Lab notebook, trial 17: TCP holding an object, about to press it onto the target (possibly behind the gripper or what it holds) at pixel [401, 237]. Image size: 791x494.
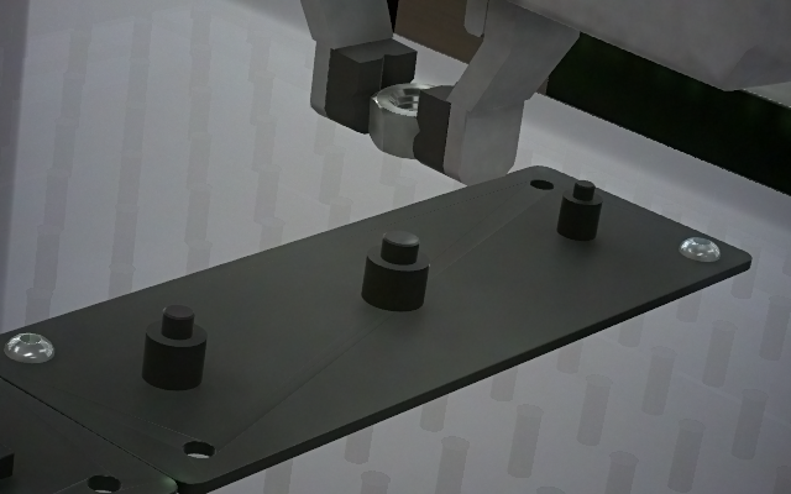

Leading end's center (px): [415, 142]
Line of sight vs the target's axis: 67°
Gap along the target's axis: 23.4 mm
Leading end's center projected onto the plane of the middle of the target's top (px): [400, 238]
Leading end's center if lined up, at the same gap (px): [416, 140]

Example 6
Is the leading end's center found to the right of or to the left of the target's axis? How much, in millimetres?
0.1 mm left

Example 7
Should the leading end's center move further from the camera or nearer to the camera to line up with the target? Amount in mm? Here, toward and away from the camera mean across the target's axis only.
0.9 mm further

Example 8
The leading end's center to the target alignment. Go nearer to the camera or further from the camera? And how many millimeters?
0.9 mm further

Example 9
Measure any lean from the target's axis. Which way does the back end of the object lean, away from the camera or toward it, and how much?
Toward the camera, 4 degrees.

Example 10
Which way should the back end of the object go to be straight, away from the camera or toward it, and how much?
Away from the camera, 4 degrees.

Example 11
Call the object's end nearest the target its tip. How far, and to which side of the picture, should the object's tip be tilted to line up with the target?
4° to the left

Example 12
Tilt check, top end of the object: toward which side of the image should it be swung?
Right
